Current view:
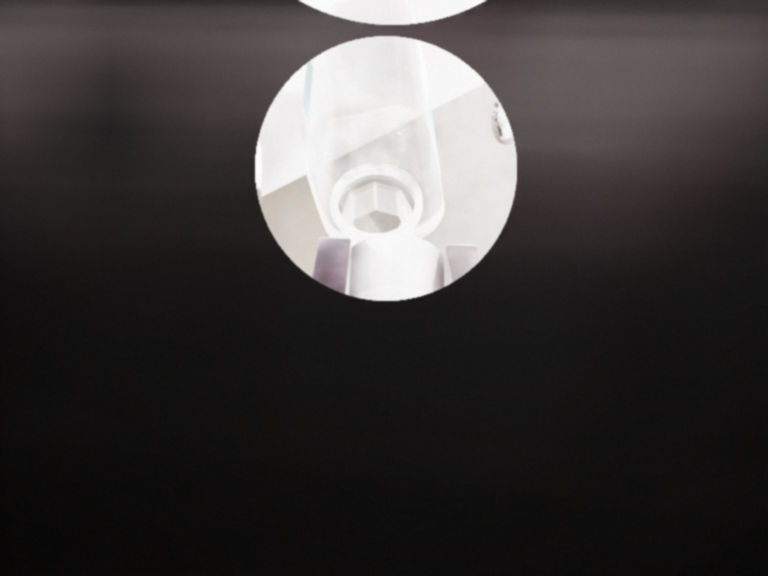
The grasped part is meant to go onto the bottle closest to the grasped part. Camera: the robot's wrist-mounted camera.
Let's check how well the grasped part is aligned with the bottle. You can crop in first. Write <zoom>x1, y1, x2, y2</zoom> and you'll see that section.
<zoom>270, 80, 540, 350</zoom>
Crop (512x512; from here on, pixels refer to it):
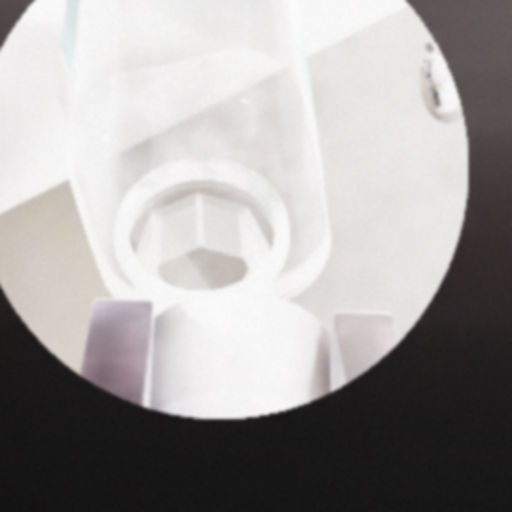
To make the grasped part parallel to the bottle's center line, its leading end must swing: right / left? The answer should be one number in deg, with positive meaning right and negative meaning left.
-3
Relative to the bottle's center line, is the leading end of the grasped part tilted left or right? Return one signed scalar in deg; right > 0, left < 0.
3
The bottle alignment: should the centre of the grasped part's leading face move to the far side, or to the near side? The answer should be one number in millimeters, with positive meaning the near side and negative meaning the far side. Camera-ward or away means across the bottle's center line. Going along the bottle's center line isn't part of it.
-6
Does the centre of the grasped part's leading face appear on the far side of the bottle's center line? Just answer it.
No
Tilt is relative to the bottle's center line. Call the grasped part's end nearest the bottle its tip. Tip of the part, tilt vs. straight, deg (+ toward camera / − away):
16°
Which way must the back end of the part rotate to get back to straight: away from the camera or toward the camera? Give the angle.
Toward the camera, 16°
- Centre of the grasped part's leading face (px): (235, 350)
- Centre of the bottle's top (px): (203, 295)
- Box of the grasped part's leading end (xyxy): [139, 289, 332, 404]
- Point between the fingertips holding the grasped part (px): (235, 374)
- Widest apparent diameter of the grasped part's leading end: 193 px
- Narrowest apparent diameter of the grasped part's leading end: 114 px
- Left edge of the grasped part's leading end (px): (139, 350)
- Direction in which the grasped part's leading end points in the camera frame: [0.01, -0.82, 0.57]
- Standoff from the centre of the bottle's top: 20 mm
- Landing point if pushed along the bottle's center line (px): (230, 256)
